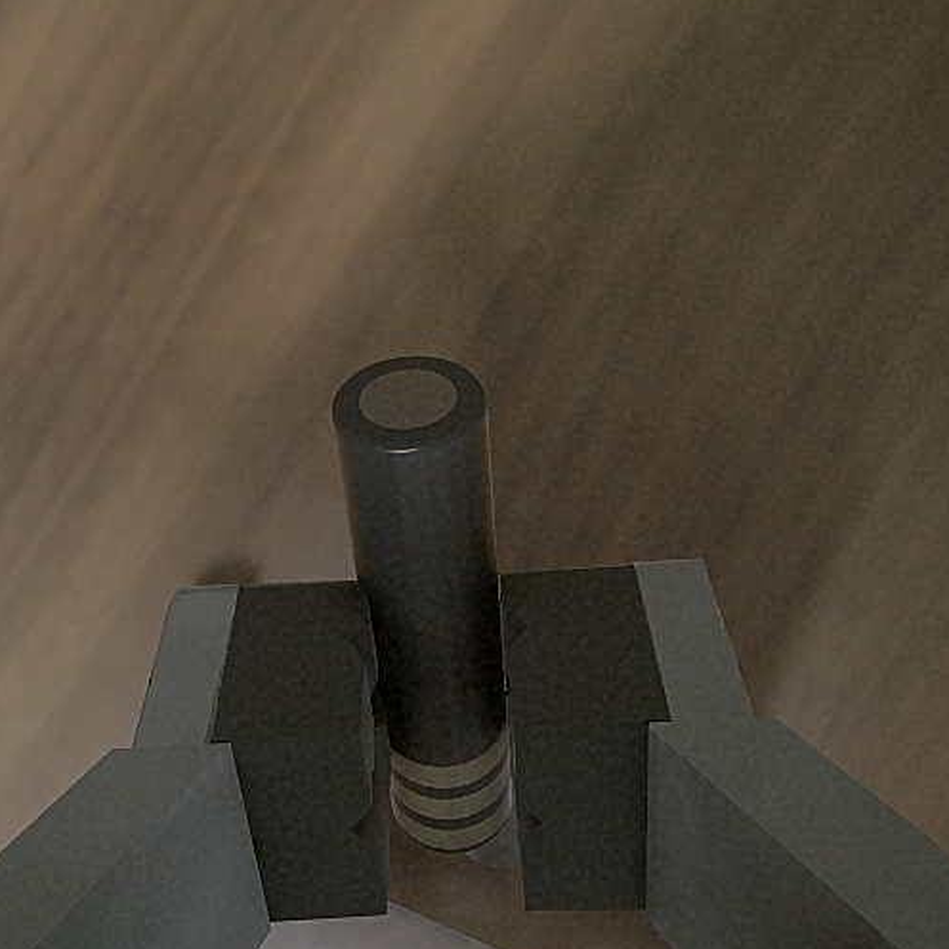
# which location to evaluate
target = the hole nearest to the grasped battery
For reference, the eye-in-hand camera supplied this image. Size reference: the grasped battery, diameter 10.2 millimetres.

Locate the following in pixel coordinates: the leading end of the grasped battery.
x=452, y=809
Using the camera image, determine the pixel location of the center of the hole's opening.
x=511, y=821
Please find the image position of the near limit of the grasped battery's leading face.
x=455, y=863
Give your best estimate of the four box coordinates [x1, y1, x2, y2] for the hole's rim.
[449, 778, 575, 869]
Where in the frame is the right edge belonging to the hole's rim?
x=574, y=818
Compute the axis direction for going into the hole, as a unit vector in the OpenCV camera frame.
[0.09, 0.92, 0.38]
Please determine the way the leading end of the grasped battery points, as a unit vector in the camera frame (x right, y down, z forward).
[0.11, 0.81, 0.57]
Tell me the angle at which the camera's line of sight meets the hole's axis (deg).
47
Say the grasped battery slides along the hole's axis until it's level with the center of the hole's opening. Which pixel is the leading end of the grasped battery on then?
x=455, y=840
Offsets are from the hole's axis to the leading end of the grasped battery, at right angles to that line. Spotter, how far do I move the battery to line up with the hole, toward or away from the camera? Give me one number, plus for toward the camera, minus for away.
-2 mm
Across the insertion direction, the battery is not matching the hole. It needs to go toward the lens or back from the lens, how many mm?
Back from the lens, 2 mm.
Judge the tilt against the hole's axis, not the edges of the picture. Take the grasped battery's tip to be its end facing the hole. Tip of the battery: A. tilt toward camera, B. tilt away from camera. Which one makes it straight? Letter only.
A
